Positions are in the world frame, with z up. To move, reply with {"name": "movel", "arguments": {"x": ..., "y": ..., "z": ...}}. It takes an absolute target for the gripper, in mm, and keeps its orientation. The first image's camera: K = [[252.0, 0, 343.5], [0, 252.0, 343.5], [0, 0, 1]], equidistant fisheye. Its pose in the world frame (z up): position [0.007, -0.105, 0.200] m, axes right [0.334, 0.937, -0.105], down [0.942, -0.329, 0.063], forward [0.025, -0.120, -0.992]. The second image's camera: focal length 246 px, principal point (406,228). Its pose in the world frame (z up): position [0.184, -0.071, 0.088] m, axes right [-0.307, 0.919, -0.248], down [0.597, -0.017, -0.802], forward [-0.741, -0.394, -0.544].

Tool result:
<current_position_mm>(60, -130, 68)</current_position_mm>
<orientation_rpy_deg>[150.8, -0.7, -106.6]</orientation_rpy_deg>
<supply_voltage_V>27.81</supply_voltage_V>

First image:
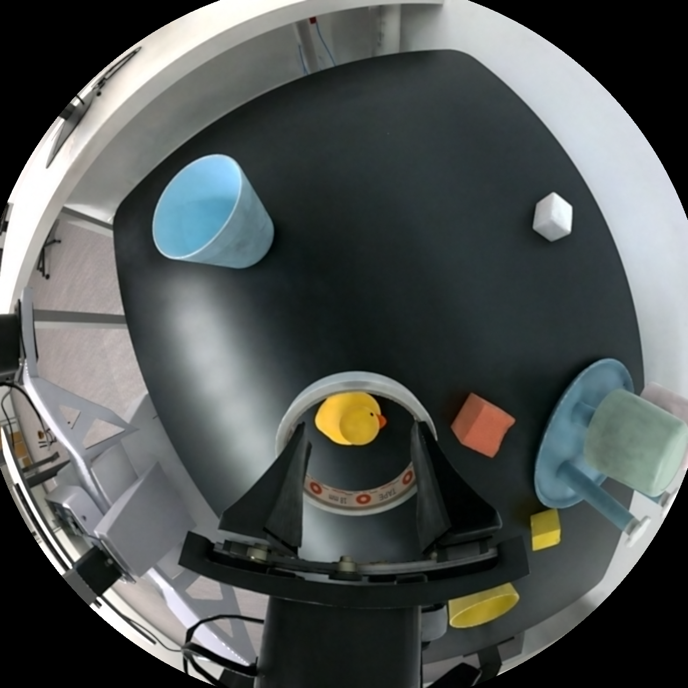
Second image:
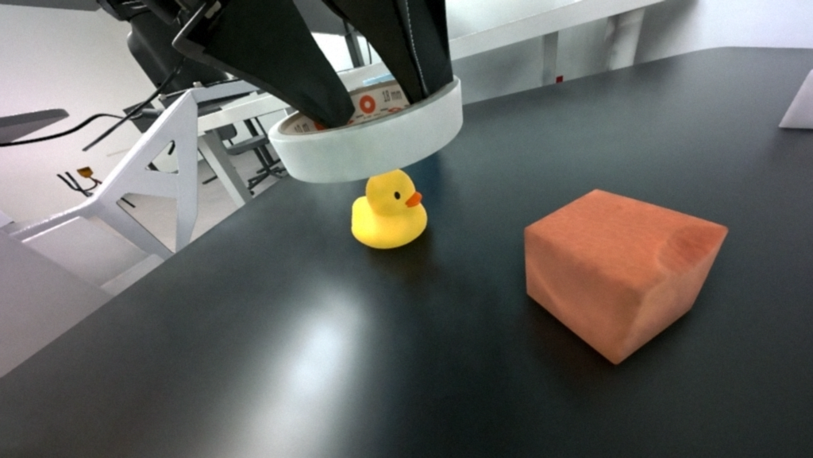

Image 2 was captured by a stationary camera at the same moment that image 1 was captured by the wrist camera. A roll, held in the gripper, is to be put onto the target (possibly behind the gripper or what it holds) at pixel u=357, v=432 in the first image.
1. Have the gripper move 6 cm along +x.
{"name": "movel", "arguments": {"x": 120, "y": -130, "z": 68}}
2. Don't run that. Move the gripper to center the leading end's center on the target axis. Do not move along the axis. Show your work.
Now at (60, -130, 68)
Move by (1, 0, 0)
x: 60 + 1 = 61
y: -130 + 0 = -130
z: 68 + 0 = 68
Answer: {"name": "movel", "arguments": {"x": 61, "y": -130, "z": 68}}
